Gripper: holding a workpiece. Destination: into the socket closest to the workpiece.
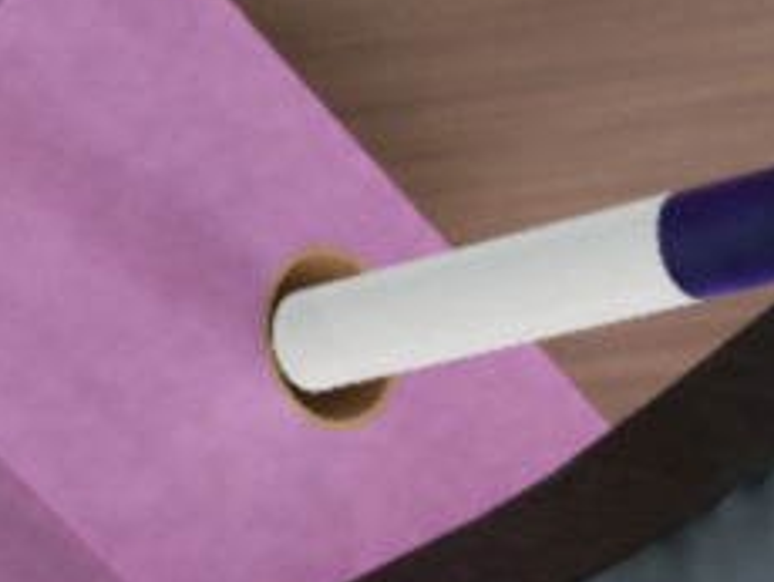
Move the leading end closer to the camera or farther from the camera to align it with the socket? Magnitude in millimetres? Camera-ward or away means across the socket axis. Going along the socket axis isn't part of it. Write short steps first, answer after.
Leading end at [308, 340], socket at [332, 337]
Gap along the axis ≈ 0.9 mm
Pushed straight in, it lands at [297, 343]
Its miss has a component of 35.1 px closer to the camera
Scale that way ≈ 13.57 px/mm
Offset = 35.1 / 13.57 = 2.6 mm
Answer: 2.6 mm farther

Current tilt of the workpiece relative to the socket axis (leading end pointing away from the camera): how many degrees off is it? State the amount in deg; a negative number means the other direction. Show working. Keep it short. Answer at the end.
If it were straight, the workpiece would be seen about 43° from end-on
It's seen about 47° from end-on
Its tail end leans 47 - 43 = 4° farther from the camera, so its leading end points closer to the camera
Answer: -4

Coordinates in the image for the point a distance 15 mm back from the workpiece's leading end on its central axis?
[519, 288]

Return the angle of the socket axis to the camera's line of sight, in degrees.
43

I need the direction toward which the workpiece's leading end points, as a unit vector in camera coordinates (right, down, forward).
[-0.76, 0.28, 0.59]

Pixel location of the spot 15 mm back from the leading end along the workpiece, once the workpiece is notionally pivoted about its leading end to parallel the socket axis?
[505, 290]

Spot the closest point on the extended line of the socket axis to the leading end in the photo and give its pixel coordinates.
[342, 334]
